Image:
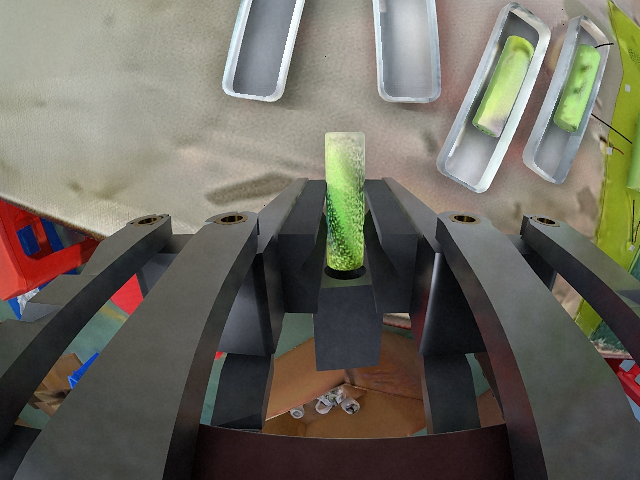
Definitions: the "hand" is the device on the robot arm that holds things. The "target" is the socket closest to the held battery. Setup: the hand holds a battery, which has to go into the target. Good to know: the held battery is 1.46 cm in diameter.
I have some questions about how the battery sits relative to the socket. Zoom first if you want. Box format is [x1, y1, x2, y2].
[200, 110, 430, 340]
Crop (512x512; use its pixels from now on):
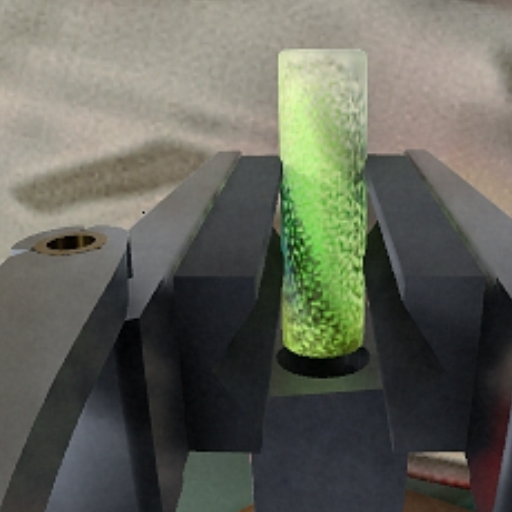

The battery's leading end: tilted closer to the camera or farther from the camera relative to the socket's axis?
Closer

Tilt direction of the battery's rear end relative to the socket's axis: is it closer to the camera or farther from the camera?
Farther

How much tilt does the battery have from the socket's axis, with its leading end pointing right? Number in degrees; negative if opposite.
-1

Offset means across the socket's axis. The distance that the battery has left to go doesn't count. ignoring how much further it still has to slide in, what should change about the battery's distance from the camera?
make it closer

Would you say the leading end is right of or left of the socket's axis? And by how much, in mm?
0 mm

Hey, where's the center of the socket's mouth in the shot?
[323, 356]

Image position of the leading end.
[322, 343]

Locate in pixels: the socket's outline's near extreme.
[323, 378]

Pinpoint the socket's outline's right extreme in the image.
[370, 355]

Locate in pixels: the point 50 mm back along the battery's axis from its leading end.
[322, 62]

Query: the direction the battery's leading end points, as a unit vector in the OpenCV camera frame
[0.02, 0.95, 0.31]

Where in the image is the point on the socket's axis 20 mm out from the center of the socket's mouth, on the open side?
[322, 250]

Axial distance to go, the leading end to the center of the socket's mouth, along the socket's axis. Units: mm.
1 mm

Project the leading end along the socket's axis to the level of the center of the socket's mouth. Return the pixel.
[323, 349]

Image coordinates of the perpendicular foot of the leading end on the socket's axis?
[323, 349]

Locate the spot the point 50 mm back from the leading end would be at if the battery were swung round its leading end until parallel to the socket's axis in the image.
[317, 62]
